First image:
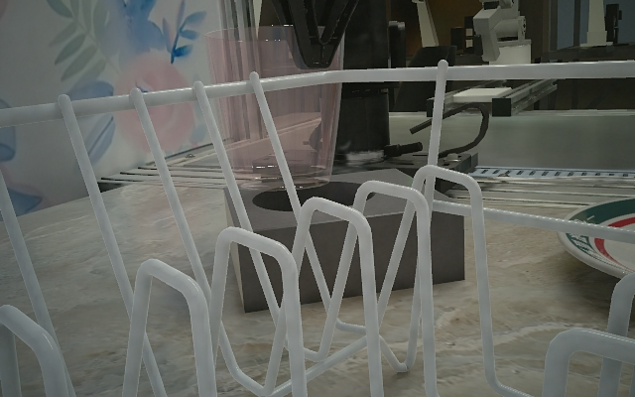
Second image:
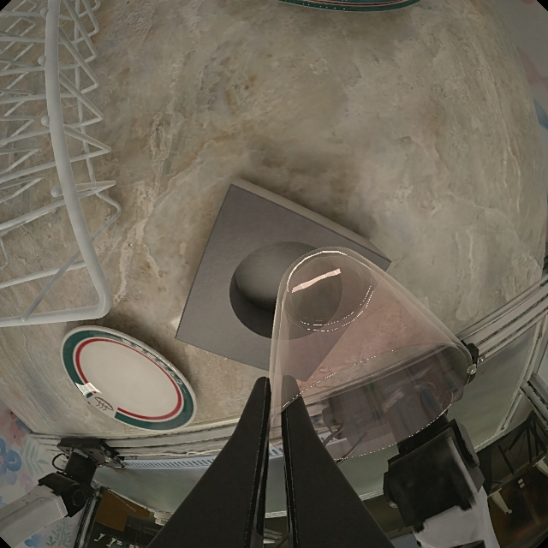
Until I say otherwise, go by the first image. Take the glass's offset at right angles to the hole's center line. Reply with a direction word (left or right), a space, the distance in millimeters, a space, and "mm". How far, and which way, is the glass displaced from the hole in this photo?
left 19.1 mm
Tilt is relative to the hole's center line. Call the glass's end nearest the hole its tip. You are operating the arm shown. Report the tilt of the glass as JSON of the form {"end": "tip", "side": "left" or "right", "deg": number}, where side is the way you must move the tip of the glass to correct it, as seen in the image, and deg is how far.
{"end": "tip", "side": "right", "deg": 2}
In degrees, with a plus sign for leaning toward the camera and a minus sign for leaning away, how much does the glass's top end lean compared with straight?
-5°
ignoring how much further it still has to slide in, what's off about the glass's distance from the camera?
it's too far
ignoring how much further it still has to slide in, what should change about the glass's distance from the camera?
make it closer
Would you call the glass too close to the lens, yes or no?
No
